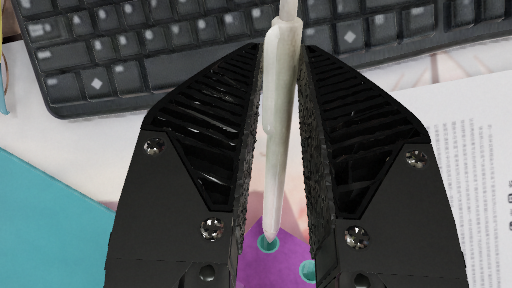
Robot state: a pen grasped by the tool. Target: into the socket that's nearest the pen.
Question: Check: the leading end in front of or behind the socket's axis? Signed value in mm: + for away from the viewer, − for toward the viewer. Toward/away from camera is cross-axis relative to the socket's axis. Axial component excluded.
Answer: -4.1

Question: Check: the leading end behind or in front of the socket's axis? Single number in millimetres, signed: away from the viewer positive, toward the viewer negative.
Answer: -4.1
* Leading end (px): (269, 241)
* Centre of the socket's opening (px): (268, 242)
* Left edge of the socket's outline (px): (259, 242)
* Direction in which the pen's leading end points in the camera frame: [-0.01, 0.75, 0.66]
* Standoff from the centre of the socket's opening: 8.4 mm
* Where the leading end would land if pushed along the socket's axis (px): (269, 248)
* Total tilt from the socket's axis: 1°
